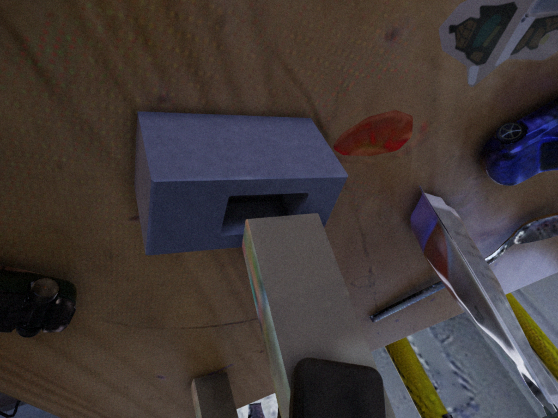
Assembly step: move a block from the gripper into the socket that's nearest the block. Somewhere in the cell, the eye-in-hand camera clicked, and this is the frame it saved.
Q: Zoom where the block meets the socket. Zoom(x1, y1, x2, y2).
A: zoom(180, 130, 450, 400)
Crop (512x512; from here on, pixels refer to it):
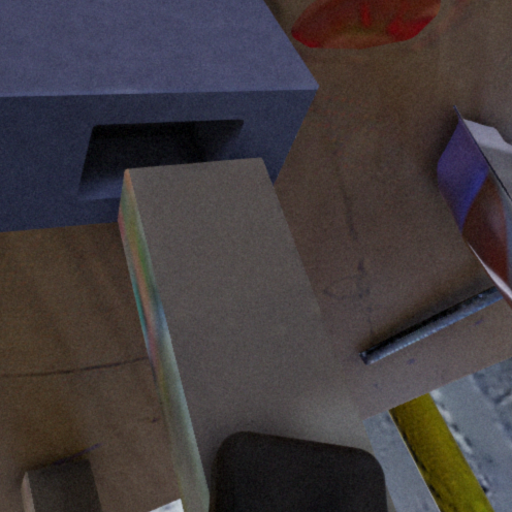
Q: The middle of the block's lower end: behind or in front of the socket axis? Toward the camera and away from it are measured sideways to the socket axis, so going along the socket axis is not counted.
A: behind
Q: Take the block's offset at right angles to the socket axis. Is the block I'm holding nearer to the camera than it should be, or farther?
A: It's farther than it should be.
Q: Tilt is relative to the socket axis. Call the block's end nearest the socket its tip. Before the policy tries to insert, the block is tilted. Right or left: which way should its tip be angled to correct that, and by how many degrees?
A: Left, 6 degrees
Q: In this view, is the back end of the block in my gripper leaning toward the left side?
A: Yes
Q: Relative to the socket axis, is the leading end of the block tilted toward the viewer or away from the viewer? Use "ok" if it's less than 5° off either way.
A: ok
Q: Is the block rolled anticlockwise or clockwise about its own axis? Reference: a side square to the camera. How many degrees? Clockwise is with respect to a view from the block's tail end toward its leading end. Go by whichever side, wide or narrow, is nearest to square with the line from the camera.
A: 18° clockwise
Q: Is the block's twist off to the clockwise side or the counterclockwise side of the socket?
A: counterclockwise
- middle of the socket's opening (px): (160, 160)
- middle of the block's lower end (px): (188, 188)
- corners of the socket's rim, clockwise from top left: (93, 125), (245, 119), (217, 189), (75, 200)
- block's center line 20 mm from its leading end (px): (216, 284)
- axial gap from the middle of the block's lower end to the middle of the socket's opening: 6.7 mm
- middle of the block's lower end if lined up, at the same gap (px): (171, 186)
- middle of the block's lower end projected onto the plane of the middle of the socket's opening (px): (176, 161)
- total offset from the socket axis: 3.5 mm
